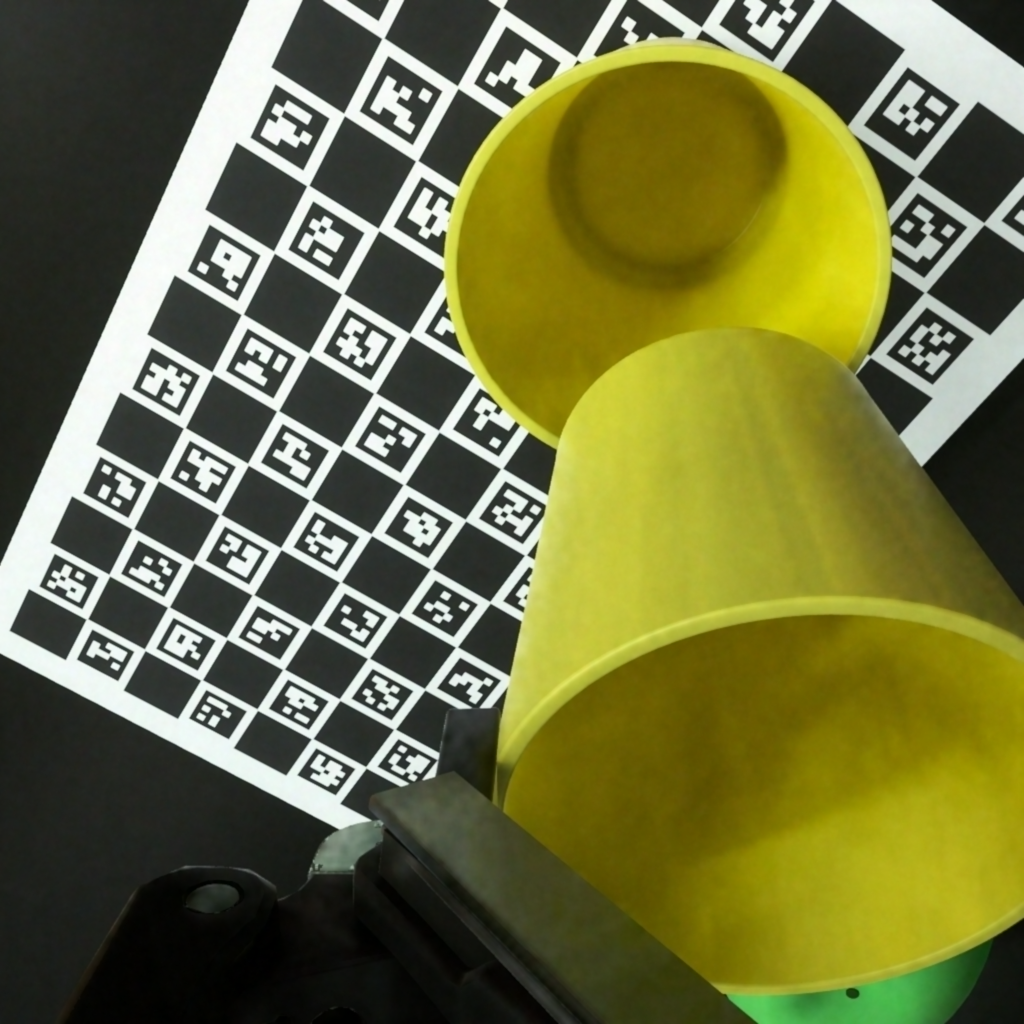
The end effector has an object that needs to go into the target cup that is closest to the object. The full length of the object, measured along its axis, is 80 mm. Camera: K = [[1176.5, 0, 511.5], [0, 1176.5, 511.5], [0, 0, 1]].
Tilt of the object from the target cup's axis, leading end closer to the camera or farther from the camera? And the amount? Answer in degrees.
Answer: 8° closer
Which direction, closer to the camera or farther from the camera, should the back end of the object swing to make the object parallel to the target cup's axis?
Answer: Closer
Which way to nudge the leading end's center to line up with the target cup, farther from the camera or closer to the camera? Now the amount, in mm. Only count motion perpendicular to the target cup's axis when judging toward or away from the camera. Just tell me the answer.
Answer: 31 mm closer
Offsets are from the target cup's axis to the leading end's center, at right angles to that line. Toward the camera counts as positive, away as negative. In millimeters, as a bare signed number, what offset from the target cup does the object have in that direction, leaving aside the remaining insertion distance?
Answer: -31
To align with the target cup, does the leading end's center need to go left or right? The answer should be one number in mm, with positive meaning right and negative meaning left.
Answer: -9
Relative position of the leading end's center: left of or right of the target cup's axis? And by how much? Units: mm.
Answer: 9 mm right
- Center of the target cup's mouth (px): (662, 280)
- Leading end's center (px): (715, 463)
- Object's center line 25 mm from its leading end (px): (733, 551)
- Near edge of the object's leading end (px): (717, 322)
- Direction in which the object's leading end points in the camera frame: [0.02, -0.61, 0.79]
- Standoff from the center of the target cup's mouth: 10 mm
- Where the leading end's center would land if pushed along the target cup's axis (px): (714, 440)
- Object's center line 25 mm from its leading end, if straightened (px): (719, 534)
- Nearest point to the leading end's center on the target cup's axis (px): (661, 299)
